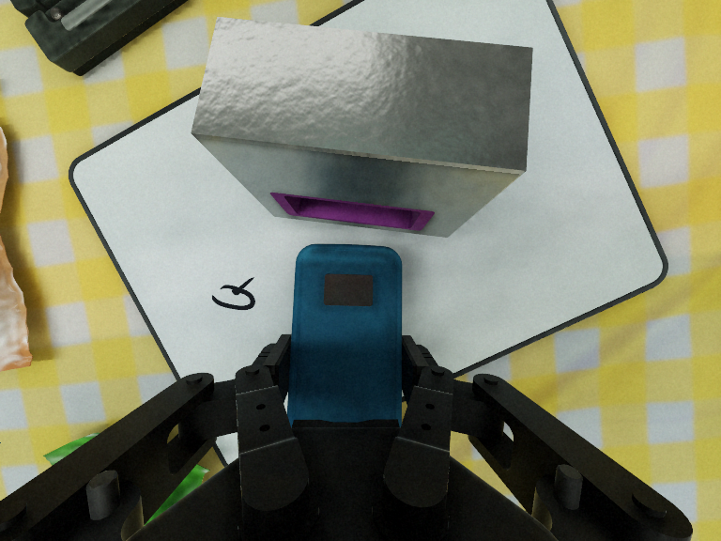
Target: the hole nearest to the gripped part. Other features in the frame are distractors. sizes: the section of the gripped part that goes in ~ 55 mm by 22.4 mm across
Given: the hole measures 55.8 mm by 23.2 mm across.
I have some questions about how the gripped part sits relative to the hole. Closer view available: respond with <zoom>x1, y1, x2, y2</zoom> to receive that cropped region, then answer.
<zoom>160, 130, 480, 450</zoom>
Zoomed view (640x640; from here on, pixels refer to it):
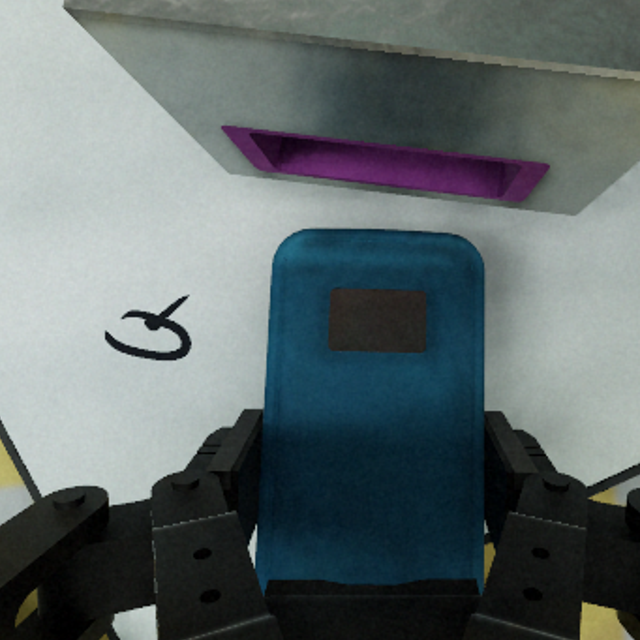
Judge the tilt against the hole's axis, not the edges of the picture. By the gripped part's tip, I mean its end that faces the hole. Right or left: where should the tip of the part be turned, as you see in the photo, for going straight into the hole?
right
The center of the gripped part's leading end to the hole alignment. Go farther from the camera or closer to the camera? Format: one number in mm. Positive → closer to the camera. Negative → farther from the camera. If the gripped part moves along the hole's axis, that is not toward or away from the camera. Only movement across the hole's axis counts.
32.9
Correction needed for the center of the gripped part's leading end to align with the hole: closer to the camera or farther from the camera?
closer
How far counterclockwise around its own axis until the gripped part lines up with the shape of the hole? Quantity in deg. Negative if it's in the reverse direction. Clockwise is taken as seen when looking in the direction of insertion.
4
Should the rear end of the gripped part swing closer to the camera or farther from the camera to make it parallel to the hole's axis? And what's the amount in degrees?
1 degree farther
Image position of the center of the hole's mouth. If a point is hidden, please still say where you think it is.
[386, 167]
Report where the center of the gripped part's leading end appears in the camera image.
[380, 236]
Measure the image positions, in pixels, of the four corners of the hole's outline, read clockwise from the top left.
[247, 131], [523, 164], [503, 197], [275, 170]
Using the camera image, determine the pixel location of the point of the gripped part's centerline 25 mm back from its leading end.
[377, 327]
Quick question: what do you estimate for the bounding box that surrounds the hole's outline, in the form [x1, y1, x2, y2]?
[247, 131, 523, 197]
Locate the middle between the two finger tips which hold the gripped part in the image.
[373, 448]
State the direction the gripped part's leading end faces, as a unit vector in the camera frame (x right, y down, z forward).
[0.02, -0.99, 0.14]
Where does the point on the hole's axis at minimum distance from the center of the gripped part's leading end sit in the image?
[381, 206]
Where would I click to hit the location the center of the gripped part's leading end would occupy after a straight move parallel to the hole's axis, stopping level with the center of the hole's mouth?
[384, 206]
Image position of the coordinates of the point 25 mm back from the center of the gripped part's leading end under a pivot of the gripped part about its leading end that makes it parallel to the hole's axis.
[367, 326]
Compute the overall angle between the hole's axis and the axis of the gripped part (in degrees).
6
